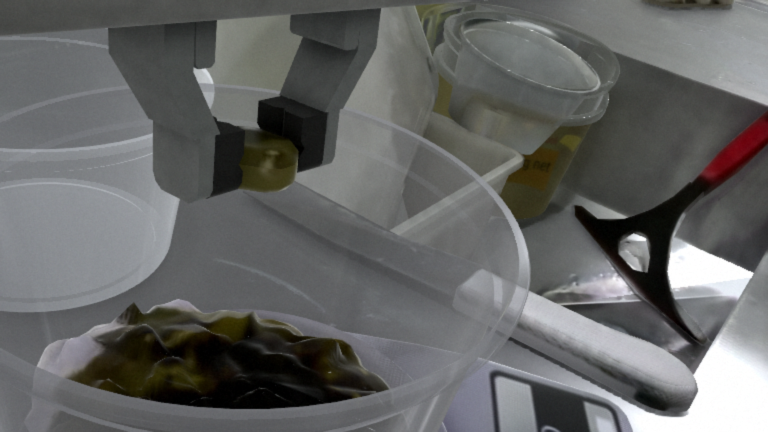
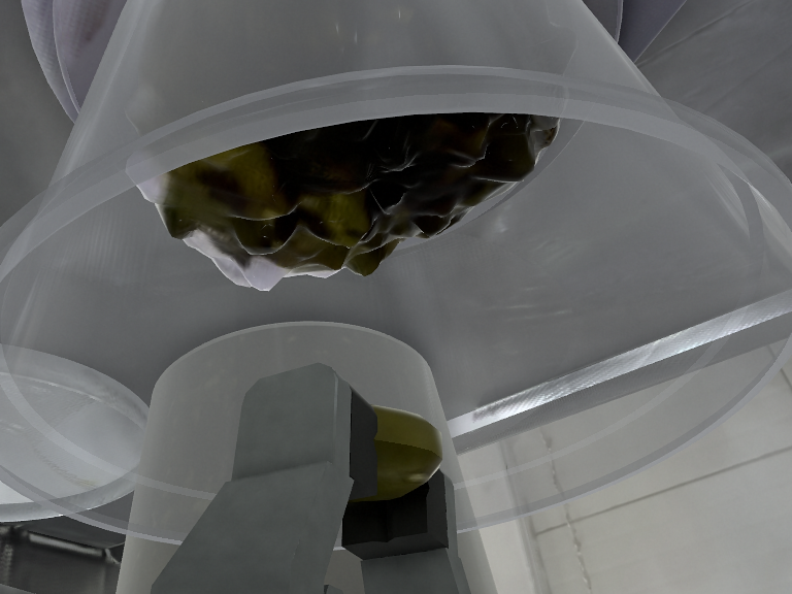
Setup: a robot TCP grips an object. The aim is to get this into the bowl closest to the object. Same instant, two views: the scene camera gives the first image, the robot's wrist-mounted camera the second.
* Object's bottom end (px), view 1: [248, 176]
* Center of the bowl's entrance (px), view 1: [241, 201]
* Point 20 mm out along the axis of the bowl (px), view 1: [247, 133]
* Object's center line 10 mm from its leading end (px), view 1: [250, 141]
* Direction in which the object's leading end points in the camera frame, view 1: [-0.12, 0.91, 0.40]
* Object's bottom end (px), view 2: [362, 431]
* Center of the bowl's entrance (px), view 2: [400, 420]
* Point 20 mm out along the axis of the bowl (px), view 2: [415, 521]
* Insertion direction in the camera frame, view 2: [-0.13, -0.80, 0.58]
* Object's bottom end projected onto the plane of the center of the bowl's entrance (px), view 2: [361, 416]
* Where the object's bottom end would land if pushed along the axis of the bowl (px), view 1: [247, 186]
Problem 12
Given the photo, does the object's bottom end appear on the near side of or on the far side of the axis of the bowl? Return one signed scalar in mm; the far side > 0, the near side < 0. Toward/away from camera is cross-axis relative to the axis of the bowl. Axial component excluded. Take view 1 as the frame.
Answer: 8
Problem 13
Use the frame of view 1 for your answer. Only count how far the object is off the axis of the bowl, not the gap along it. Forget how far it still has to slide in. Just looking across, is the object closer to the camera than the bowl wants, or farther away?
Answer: farther away
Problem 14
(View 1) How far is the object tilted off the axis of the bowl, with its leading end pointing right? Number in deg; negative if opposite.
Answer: 2
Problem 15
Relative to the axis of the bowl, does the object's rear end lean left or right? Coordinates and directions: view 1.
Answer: Left
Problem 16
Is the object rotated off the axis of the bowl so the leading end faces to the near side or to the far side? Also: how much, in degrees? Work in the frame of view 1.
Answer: Near side, 7 degrees
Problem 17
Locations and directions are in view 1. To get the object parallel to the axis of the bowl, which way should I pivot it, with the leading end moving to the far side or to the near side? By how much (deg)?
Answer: Far side, 7 degrees
